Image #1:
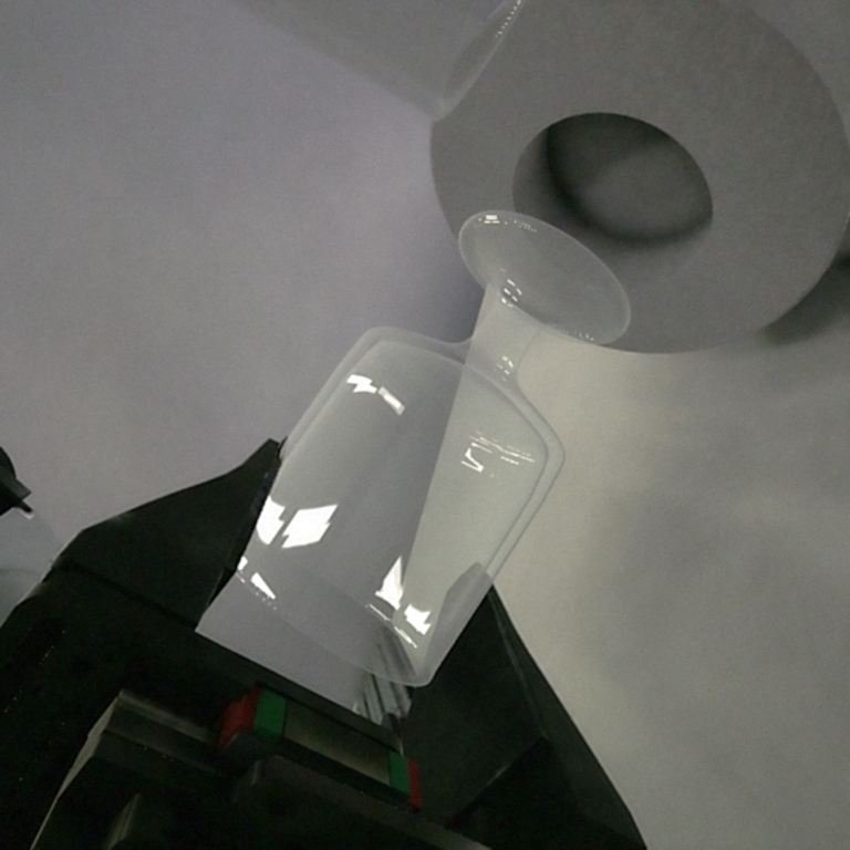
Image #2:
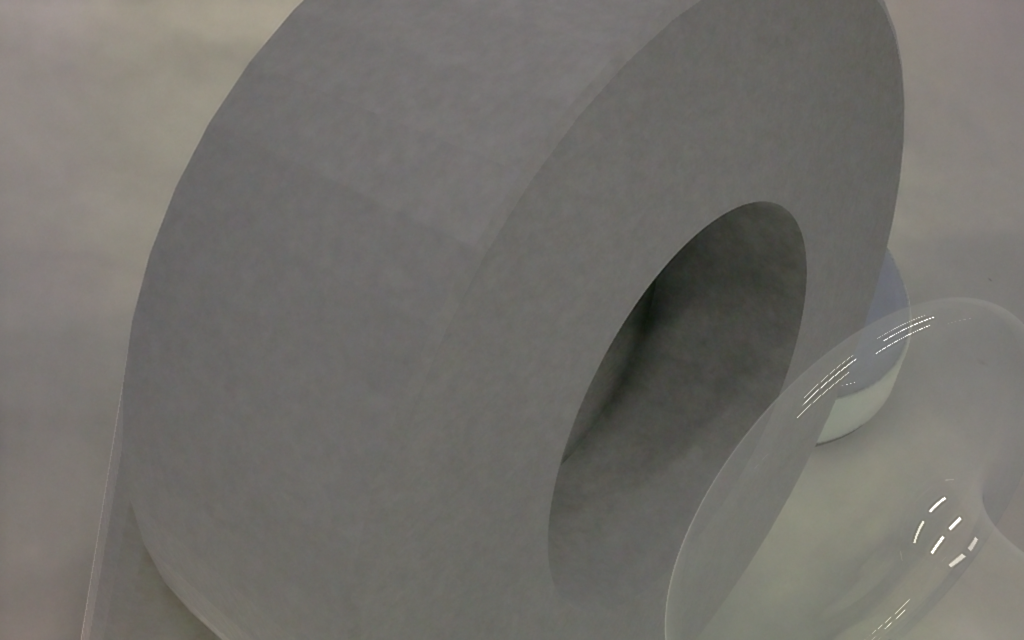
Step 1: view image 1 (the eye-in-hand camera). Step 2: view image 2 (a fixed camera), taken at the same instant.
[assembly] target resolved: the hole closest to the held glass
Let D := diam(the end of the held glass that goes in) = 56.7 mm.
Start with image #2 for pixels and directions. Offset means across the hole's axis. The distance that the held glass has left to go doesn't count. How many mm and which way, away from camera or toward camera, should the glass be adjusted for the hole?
8.9 mm away from the camera.
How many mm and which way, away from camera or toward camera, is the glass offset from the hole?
8.9 mm toward the camera.
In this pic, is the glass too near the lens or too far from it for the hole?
Too near
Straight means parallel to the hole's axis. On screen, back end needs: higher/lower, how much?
Higher, 10.0°
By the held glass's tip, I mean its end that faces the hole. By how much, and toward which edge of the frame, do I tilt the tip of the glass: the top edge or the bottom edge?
10.0° toward the bottom edge
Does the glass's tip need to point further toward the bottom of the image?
Yes
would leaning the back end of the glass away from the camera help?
yes
